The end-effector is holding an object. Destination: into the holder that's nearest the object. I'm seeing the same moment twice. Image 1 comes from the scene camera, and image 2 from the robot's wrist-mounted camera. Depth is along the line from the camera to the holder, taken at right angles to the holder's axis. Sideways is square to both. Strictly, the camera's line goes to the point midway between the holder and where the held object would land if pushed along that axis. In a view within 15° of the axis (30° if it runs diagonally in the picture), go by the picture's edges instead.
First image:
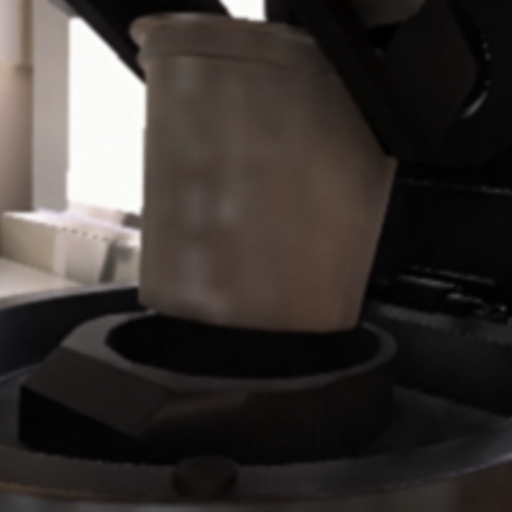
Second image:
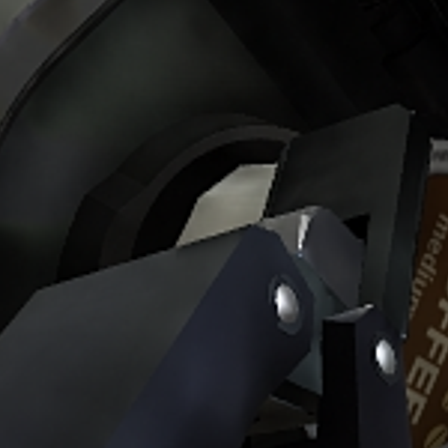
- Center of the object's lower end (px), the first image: [251, 315]
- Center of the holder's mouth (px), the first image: [250, 339]
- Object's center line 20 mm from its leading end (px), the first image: [267, 201]
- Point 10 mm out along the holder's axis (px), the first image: [252, 282]
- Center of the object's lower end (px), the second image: [258, 266]
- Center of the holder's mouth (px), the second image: [247, 262]
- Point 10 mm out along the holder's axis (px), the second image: [274, 278]
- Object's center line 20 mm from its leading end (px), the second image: [327, 285]
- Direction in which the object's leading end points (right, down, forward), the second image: [-0.64, -0.10, 0.76]
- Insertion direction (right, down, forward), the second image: [-0.56, -0.22, 0.80]
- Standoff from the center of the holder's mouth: 4.1 mm
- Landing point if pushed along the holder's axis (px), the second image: [247, 259]
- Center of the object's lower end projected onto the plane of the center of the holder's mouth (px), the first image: [250, 338]
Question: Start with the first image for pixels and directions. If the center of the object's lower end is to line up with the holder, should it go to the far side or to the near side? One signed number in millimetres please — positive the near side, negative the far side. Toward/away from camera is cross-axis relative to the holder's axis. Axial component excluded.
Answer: 0.6
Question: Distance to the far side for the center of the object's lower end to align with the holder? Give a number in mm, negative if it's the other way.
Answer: -0.6
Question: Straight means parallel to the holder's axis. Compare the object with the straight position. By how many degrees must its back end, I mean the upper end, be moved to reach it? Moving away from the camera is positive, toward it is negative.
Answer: -6°
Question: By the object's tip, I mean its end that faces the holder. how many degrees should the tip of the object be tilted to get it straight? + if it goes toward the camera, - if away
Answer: -6°
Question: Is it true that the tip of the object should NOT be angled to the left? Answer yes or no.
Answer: yes
